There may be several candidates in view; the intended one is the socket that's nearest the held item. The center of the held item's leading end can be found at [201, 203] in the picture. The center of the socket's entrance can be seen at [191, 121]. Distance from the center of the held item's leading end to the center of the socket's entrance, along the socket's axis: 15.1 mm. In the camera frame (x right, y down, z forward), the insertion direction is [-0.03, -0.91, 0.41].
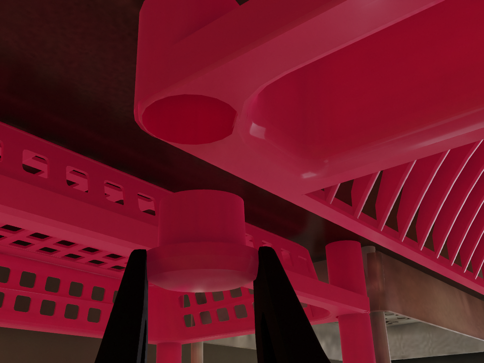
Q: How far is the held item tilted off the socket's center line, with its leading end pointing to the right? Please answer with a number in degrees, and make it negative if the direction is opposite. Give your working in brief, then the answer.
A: Leading end at [201, 203]
20 mm back along its center line: [202, 279]
If it were straight, that would be at [202, 278]
The difference has a component of 0.3 px to the right
At about 4.03 px/mm, that's 0.3 / 4.03 = 0.1 mm
Its rear end leans asin(0.1 / 20) = 0° that way
Final answer: 0

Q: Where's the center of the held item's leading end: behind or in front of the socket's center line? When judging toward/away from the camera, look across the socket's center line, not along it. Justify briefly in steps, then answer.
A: Leading end at [201, 203], socket at [191, 121]
Gap along the axis ≈ 15.1 mm
Pushed straight in, it lands at [201, 152]
Its miss has a component of 30.9 px away from the viewer
Scale that way ≈ 1.86 px/mm
Offset = 30.9 / 1.86 = 16.6 mm
Final answer: Behind

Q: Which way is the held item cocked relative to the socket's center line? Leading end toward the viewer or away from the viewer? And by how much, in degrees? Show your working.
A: If it were straight, the held item would be seen about 68° from end-on
It's seen about 72° from end-on
Its rear end leans 72 - 68 = 4° away from the viewer, so its leading end points toward the viewer
Final answer: 4° toward

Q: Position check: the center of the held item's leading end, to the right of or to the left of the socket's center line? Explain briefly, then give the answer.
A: Leading end at [201, 203], socket at [191, 121]
Gap along the axis ≈ 15.1 mm
Pushed straight in, it lands at [201, 152]
Its miss has a component of 10.5 px to the right
Scale that way ≈ 3.86 px/mm
Offset = 10.5 / 3.86 = 2.7 mm
Final answer: Right

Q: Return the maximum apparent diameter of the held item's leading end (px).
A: 84

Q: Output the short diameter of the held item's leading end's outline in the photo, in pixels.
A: 26

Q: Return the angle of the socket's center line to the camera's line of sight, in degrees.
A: 60

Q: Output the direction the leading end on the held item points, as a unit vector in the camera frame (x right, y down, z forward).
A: [-0.03, -0.94, 0.35]

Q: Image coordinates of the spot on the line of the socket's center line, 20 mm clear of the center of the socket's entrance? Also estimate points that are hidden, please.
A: [190, 196]
